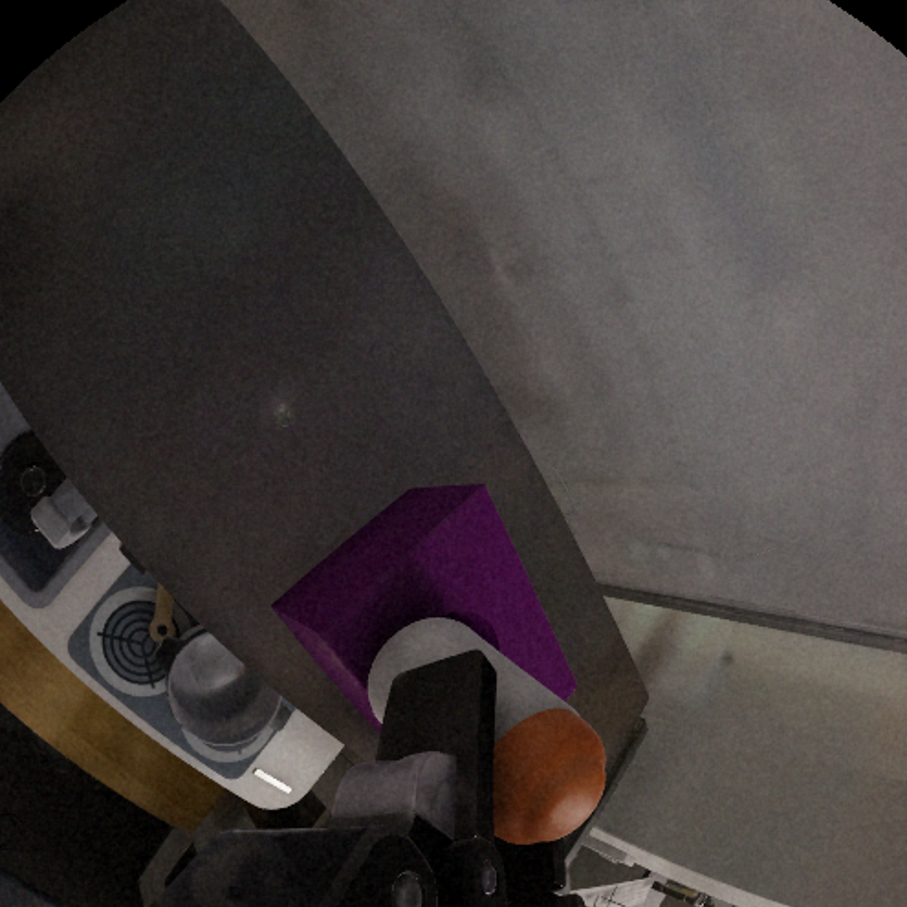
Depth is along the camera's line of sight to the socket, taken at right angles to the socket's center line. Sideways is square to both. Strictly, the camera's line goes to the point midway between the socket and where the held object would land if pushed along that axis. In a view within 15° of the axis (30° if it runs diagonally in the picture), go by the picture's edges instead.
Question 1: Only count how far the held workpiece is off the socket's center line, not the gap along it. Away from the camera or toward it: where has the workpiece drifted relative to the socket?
Toward it
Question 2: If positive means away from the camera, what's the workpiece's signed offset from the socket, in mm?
-14.5 mm
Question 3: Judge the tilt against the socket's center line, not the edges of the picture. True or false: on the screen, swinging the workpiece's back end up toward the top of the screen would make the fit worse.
False
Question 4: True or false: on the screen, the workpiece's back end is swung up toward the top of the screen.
False
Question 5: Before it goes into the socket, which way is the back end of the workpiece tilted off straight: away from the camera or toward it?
The back end is tilted 3° toward the camera.
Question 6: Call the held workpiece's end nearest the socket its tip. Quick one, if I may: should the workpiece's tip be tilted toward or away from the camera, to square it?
Toward
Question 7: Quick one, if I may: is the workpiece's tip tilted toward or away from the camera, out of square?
Away
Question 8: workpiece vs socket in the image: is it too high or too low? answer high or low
low
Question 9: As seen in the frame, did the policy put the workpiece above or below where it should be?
Below
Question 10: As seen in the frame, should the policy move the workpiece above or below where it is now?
Above
